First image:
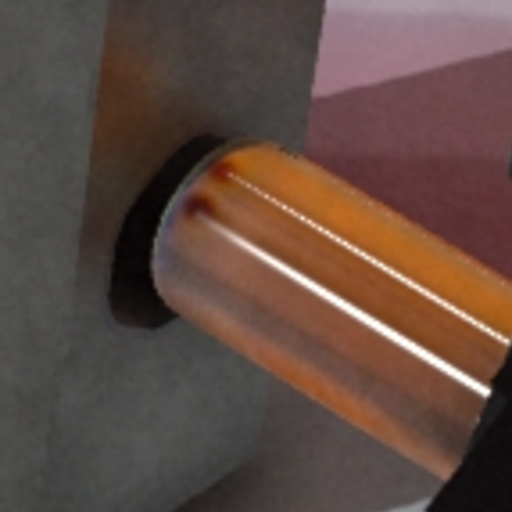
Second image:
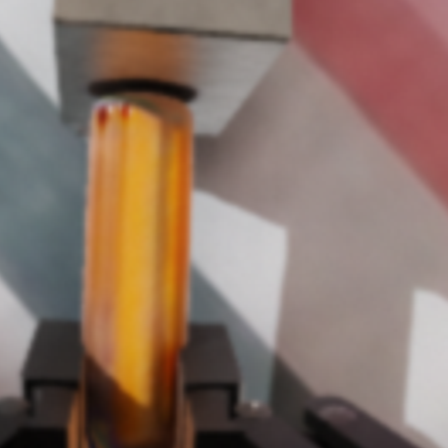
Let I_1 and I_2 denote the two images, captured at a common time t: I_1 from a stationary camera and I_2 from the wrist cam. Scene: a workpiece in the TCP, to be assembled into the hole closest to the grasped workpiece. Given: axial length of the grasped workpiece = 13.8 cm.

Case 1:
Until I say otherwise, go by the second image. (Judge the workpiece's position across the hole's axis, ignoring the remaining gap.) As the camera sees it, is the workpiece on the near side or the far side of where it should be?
the near side

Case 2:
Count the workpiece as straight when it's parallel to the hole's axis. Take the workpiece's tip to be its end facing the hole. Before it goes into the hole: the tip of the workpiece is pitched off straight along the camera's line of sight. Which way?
Toward the lens

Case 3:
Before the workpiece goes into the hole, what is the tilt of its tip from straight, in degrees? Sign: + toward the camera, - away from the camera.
+4°
